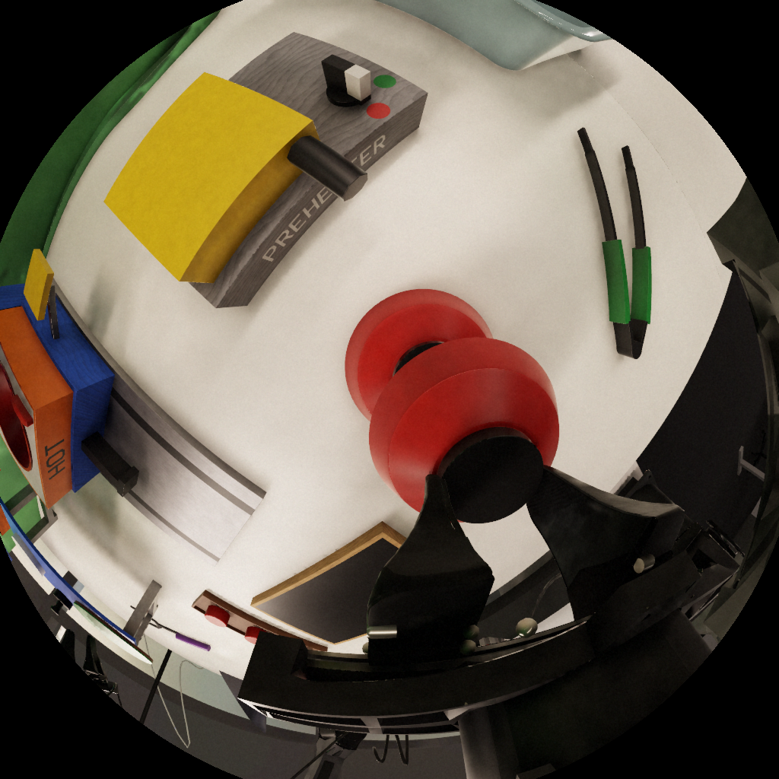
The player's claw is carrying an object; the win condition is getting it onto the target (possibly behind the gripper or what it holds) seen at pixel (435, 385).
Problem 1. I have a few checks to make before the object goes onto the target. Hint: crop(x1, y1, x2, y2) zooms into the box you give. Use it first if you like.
crop(290, 290, 610, 610)
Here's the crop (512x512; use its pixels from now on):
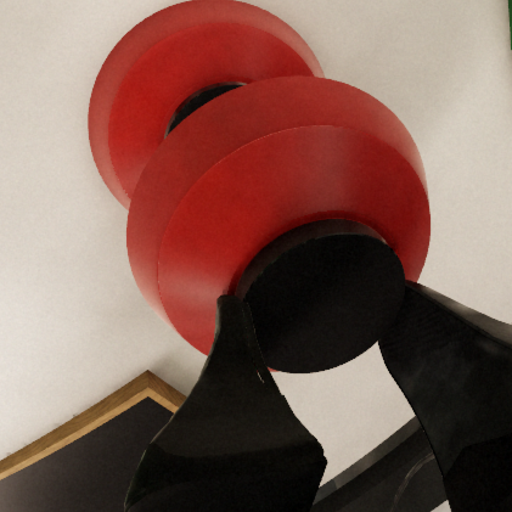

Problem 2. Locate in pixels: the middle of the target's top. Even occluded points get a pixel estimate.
[232, 152]

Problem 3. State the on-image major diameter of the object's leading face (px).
312

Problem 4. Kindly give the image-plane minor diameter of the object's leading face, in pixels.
265

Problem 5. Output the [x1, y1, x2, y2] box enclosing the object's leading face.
[126, 76, 427, 355]

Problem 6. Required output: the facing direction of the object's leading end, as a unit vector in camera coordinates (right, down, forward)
[-0.01, -0.33, 0.94]

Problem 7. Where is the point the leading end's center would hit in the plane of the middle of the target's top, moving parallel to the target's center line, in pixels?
[275, 217]

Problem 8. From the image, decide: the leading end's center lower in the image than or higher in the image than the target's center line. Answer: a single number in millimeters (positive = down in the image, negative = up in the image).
24

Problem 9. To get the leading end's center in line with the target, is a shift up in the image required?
Yes

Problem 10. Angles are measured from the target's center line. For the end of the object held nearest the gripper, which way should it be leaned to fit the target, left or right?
right

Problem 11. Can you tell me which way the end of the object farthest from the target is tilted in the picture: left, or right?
Left

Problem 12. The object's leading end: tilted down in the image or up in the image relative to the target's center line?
Up

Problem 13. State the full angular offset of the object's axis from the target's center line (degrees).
3
